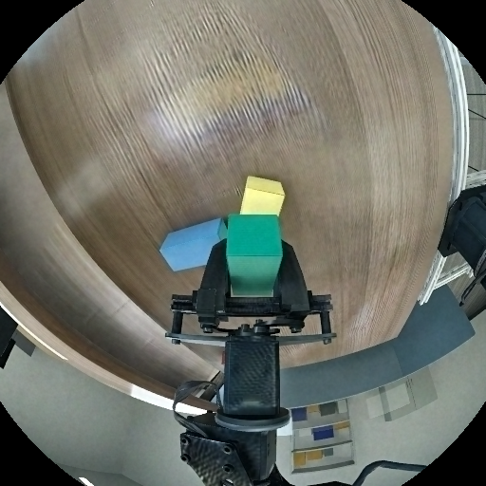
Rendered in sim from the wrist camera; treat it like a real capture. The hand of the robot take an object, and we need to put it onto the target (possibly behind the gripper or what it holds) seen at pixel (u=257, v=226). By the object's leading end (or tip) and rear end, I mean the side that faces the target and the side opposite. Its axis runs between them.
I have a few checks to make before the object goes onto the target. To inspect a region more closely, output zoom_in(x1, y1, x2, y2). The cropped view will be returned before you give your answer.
zoom_in(180, 160, 320, 300)
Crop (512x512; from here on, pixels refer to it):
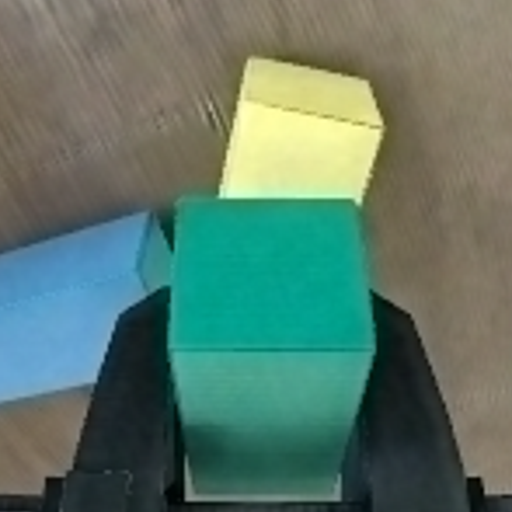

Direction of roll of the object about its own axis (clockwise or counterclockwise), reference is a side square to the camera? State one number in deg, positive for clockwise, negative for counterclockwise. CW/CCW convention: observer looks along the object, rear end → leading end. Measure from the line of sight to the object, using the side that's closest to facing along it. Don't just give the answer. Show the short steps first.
Across its leading end, its midline runs from (188, 302) to (340, 302)
Square to the camera, that would run from (189, 303) to (341, 301)
So it's rolled about 1° clockwise
So: 1

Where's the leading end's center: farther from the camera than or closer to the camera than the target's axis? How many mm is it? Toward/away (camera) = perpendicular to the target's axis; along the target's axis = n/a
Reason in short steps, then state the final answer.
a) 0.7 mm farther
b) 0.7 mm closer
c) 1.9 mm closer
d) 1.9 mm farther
Leading end at (265, 302), target at (281, 244)
Gap along the axis ≈ 17.9 mm
Pushed straight on, it lands at (264, 252)
Its miss has a component of 7.6 px farther from the camera
Scale that way ≈ 3.98 px/mm
Offset = 7.6 / 3.98 = 1.9 mm
So: d

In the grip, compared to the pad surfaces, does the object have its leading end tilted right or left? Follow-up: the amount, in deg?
0 deg

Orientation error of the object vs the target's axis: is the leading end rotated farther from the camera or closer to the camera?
Closer

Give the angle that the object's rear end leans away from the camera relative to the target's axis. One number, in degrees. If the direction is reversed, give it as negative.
19

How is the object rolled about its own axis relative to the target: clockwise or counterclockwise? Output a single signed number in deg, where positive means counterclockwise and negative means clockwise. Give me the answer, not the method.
11

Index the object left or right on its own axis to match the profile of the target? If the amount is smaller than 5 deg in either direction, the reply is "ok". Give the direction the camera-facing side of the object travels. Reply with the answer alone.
Right
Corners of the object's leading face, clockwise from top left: (175, 194), (358, 195), (326, 377), (197, 377)
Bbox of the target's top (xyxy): [192, 97, 388, 361]
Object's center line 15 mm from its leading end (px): (265, 370)
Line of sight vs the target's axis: 32 deg
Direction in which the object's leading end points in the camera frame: [0.02, -0.82, 0.57]
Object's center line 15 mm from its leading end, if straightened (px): (265, 352)
